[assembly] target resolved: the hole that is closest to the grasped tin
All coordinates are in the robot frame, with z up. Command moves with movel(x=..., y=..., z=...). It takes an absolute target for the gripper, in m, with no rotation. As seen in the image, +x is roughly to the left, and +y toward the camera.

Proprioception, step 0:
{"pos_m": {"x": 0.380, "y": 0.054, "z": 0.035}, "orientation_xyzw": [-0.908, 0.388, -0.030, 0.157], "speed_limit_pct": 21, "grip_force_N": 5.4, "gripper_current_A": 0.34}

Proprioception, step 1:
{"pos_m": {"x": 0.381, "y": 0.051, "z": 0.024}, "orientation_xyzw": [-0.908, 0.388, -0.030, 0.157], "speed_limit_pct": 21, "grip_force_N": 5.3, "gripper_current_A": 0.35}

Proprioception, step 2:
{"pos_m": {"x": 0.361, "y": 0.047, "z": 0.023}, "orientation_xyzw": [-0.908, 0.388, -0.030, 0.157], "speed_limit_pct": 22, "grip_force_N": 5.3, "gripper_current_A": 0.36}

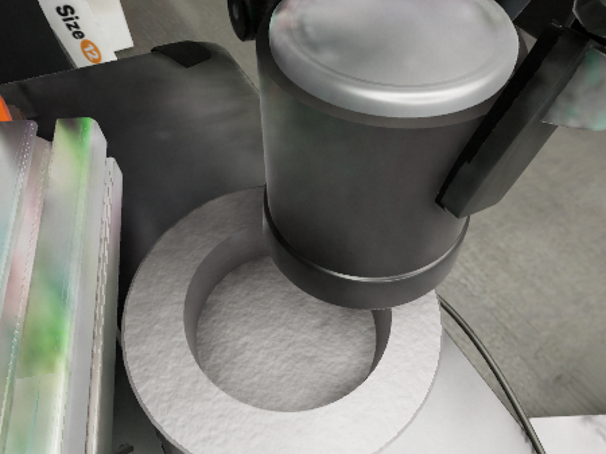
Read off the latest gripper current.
0.36 A
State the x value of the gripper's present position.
0.361
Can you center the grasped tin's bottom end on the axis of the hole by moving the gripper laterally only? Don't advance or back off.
movel(x=0.382, y=0.078, z=0.023)
